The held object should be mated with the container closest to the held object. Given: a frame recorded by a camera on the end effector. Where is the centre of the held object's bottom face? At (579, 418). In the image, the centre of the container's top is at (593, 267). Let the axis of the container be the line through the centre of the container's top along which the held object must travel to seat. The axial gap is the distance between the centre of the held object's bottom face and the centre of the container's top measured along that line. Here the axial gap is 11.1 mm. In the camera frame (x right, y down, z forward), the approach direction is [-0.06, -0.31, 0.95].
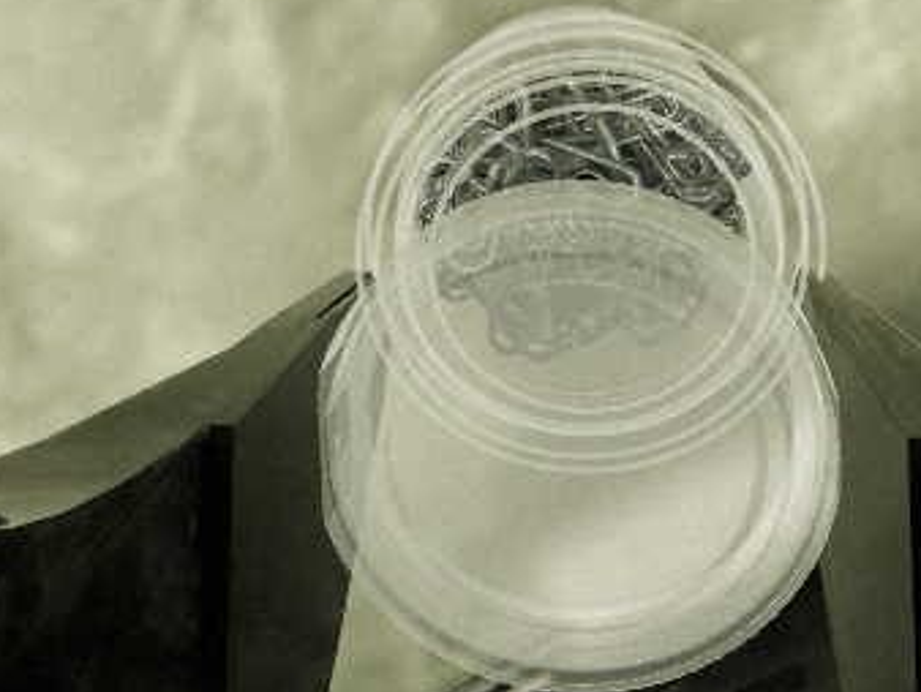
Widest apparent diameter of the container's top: 388 px
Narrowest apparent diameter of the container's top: 359 px
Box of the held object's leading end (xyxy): [336, 178, 826, 634]
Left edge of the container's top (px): (399, 292)
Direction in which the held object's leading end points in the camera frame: [0.04, -0.24, 0.97]
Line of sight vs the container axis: 21.0°
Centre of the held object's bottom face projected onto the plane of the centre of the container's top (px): (575, 376)

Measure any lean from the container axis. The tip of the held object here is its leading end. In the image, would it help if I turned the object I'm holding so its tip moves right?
No

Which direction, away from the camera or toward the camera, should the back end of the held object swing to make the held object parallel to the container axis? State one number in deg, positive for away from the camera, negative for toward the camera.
5.1

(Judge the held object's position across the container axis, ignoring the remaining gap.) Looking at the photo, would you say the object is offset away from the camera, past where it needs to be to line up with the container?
Yes

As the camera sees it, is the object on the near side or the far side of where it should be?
the far side
